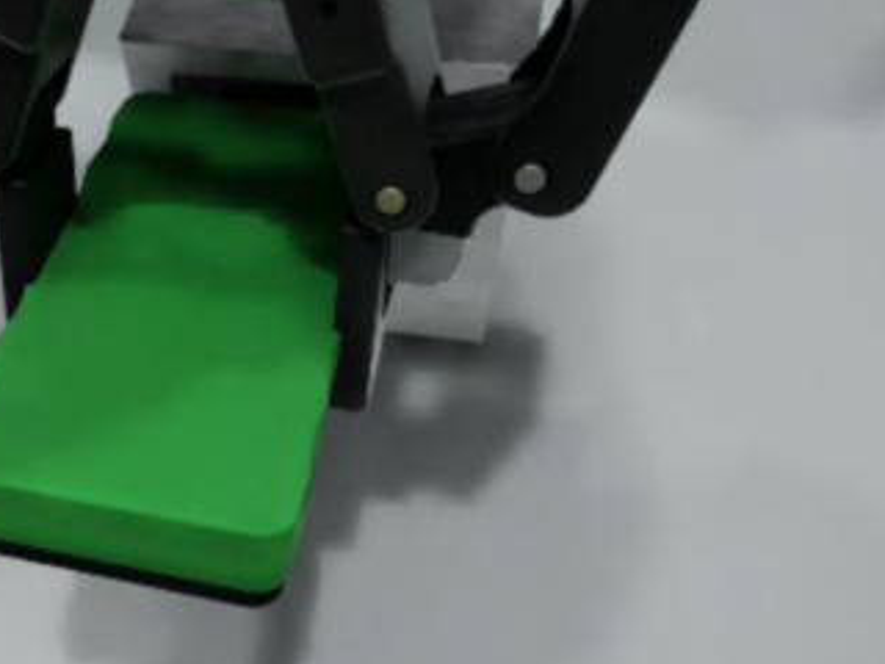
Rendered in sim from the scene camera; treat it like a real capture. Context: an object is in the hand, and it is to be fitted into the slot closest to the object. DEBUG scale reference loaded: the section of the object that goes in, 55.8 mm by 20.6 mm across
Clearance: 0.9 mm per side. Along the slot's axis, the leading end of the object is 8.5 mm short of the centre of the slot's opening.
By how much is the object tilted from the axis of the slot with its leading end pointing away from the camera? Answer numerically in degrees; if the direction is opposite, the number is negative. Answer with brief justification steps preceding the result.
Leading end at [258, 142]
50 mm back along its center line: [196, 306]
If it were straight, that would be at [202, 340]
The difference has a component of 27.2 px nearer to the camera
At about 2.92 px/mm, that's 27.2 / 2.92 = 9.3 mm
Its tail end leans asin(9.3 / 50) = 11° that way, so its leading end points further from the camera
Final answer: 11
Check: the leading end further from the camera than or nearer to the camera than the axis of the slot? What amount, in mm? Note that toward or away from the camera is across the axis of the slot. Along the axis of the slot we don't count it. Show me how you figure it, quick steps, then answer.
Leading end at [258, 142], slot at [324, 130]
Gap along the axis ≈ 8.5 mm
Pushed straight in, it lands at [267, 112]
Its miss has a component of 2.6 px nearer to the camera
Scale that way ≈ 3.39 px/mm
Offset = 2.6 / 3.39 = 0.8 mm
Final answer: nearer, 0.8 mm
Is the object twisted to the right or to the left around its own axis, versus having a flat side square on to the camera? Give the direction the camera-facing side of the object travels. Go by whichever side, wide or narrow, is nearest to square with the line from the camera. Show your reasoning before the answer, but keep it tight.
Across its leading end, its midline runs from [144, 128] to [378, 157]
Square to the camera, that would run from [146, 99] to [370, 186]
So it's rolled about 17° to the left
Final answer: left
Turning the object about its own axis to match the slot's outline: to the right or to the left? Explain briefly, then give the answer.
Across its leading end, its midline runs from [144, 128] to [378, 157]
Matched to the slot, that would run from [144, 132] to [378, 154]
So it's rolled about 2° to the right
Final answer: left
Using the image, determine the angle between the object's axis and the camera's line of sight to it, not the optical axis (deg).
38 degrees
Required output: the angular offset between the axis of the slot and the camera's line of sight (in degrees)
47 degrees
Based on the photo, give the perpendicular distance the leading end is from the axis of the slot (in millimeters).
12.8 mm
